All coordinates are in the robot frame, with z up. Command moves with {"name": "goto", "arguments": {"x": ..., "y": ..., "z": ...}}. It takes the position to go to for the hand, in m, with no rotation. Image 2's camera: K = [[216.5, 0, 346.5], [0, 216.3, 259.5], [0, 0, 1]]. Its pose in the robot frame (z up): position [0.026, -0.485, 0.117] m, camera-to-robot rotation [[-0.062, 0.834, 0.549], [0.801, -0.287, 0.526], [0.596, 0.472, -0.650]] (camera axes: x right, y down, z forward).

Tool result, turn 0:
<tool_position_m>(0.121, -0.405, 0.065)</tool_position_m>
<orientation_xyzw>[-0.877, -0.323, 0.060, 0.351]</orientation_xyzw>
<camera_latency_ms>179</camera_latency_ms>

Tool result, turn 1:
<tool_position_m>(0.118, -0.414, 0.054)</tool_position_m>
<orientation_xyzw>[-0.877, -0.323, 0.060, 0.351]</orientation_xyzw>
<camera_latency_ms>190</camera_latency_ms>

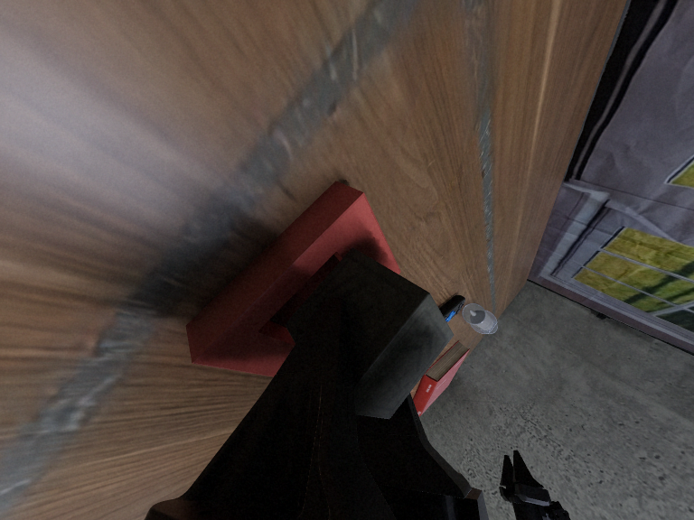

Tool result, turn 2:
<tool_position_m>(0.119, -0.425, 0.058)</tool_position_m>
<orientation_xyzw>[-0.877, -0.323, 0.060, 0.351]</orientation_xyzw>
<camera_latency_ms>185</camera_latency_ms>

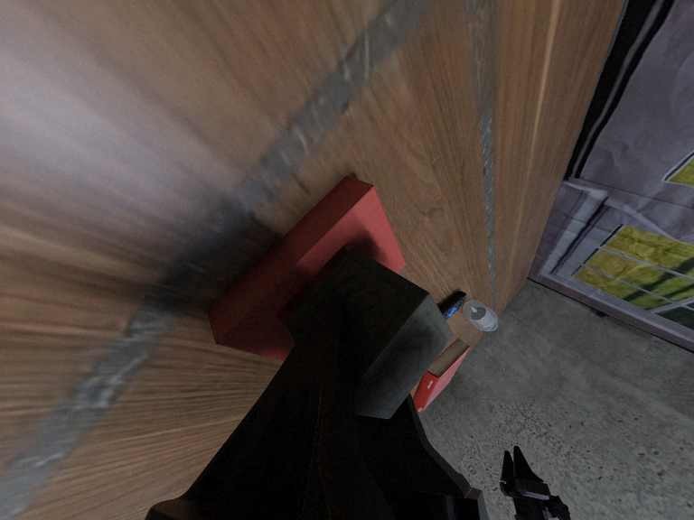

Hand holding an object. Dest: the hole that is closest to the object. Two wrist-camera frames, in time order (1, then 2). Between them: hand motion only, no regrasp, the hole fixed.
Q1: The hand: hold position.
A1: {"name": "goto", "arguments": {"x": 0.119, "y": -0.425, "z": 0.058}}
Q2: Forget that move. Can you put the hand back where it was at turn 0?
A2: {"name": "goto", "arguments": {"x": 0.121, "y": -0.405, "z": 0.065}}
